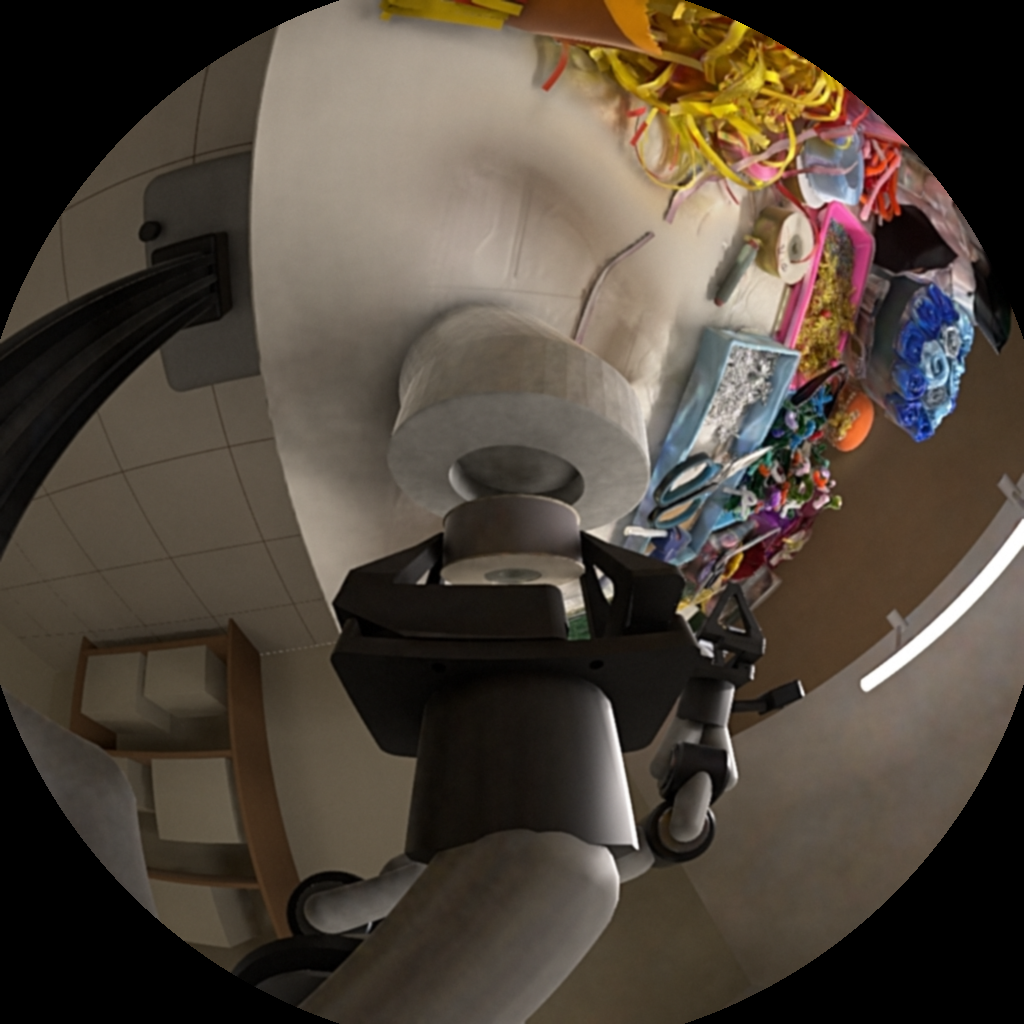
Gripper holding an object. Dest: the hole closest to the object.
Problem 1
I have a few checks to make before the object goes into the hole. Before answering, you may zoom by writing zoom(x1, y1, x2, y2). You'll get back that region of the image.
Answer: zoom(400, 380, 670, 650)
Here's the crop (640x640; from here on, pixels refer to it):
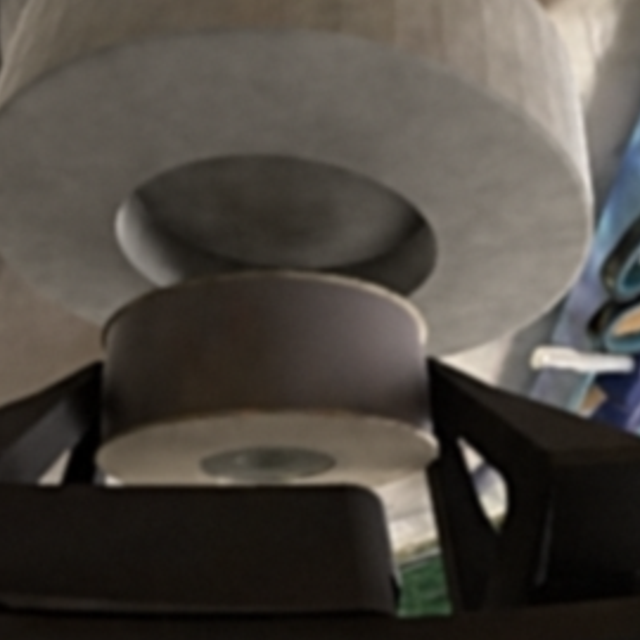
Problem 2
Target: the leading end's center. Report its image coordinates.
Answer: [263, 344]
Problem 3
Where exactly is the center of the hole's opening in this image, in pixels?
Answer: [276, 251]
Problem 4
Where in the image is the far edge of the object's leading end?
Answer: [258, 396]
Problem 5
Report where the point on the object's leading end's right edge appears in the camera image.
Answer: [422, 343]
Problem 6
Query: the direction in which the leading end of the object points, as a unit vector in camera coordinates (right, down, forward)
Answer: [-0.02, -0.91, 0.41]
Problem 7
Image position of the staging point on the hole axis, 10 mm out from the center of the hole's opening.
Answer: [272, 291]
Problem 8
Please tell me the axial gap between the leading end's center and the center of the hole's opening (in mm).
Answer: 20.7 mm
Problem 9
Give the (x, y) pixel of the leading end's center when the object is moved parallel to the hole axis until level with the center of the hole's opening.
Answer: [272, 260]
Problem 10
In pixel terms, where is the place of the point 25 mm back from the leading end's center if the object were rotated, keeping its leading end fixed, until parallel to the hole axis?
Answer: [251, 456]
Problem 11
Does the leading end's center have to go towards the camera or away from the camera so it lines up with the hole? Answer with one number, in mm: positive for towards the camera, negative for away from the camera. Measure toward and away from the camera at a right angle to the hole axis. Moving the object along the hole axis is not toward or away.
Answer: 4.1
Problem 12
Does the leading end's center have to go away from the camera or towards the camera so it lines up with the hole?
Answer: Towards
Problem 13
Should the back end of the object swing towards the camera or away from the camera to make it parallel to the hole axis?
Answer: Towards
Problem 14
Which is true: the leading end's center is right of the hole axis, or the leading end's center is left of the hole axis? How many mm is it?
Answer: Left, 0.5 mm
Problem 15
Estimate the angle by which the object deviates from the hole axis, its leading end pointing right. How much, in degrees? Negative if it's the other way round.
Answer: -7
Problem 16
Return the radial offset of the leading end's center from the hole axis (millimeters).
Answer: 4.2 mm
